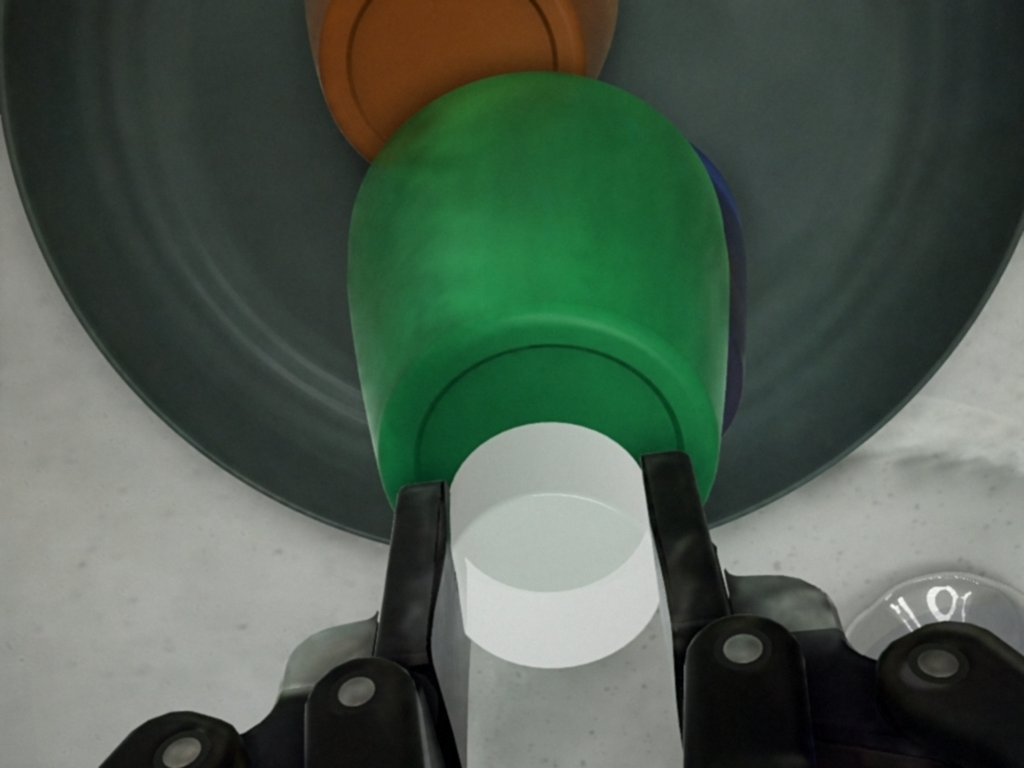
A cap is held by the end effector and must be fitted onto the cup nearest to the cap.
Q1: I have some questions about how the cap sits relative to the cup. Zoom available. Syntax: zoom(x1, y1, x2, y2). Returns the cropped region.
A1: zoom(280, 158, 890, 768)
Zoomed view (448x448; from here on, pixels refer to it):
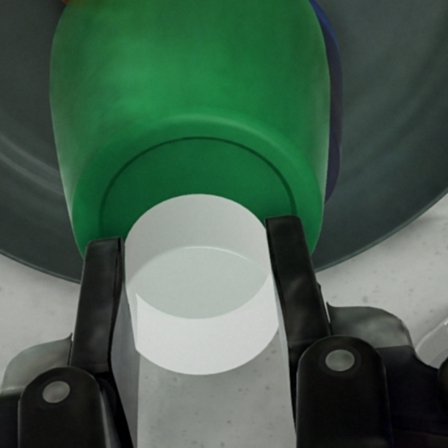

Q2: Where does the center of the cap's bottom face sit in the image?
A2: (197, 259)

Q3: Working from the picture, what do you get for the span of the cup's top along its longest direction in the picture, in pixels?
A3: 252 px

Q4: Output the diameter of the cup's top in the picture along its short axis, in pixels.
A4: 213 px

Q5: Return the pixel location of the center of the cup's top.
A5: (197, 222)

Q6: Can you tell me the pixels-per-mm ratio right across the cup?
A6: 4.9

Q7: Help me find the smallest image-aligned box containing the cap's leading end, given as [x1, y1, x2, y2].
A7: [123, 194, 272, 318]

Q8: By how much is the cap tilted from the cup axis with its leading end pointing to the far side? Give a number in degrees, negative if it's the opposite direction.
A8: 0.9

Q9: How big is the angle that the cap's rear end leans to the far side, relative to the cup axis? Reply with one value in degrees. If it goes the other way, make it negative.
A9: -0.9

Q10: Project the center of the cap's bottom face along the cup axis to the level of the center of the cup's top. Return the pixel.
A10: (196, 236)

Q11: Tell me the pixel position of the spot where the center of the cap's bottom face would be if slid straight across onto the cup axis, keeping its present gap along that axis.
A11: (198, 244)

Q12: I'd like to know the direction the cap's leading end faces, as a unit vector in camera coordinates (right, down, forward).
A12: [-0.01, -0.47, 0.88]

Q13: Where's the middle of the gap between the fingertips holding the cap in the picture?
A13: (197, 265)

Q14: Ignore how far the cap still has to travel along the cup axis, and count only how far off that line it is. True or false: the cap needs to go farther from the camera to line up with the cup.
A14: False

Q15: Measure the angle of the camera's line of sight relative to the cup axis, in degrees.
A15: 32.6°

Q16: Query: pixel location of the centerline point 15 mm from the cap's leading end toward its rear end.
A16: (200, 304)

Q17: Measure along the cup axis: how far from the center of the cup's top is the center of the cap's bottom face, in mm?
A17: 7.9 mm
